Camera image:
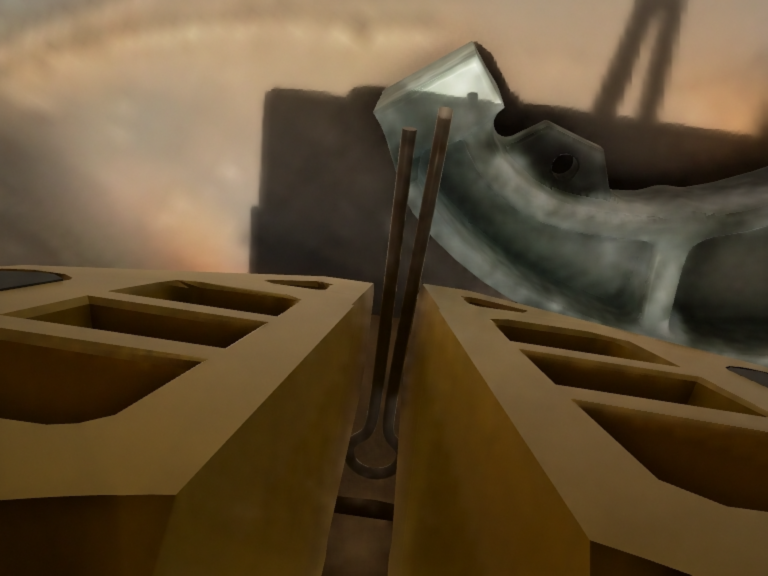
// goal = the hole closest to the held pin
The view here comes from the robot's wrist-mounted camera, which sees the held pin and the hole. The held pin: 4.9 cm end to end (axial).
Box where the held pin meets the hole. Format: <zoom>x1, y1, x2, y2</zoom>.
<zoom>200, 286, 490, 576</zoom>
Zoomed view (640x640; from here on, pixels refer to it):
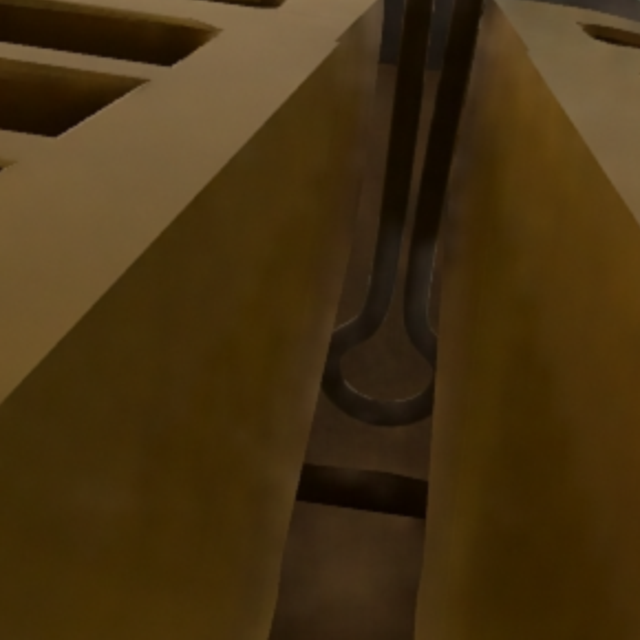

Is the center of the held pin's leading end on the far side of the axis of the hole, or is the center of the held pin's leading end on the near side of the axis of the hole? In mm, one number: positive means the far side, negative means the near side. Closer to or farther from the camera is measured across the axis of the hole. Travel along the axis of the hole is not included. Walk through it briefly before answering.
Leading end at [378, 423], hole at [363, 489]
Gap along the axis ≈ 2.6 mm
Pushed straight in, it lands at [373, 454]
Its miss has a component of 35.6 px to the far side
Scale that way ≈ 12.69 px/mm
Offset = 35.6 / 12.69 = 2.8 mm
=> 2.8

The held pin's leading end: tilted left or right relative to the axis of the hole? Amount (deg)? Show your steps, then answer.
Leading end at [378, 423]
20 mm back along its center line: [420, 145]
If it were straight, that would be at [416, 143]
The difference has a component of 4.8 px right
At about 18.88 px/mm, that's 4.8 / 18.88 = 0.3 mm
Its tail end leans asin(0.3 / 20) = 1° that way, so its leading end points left
=> 1° left

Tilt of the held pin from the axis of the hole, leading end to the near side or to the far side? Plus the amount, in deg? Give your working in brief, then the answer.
If it were straight, the held pin would be seen about 46° from end-on
It's seen about 46° from end-on
Its tail end leans 46 - 46 = 0°
=> 0°
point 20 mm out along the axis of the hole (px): [400, 213]
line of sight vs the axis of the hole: 43°
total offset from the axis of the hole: 2.8 mm
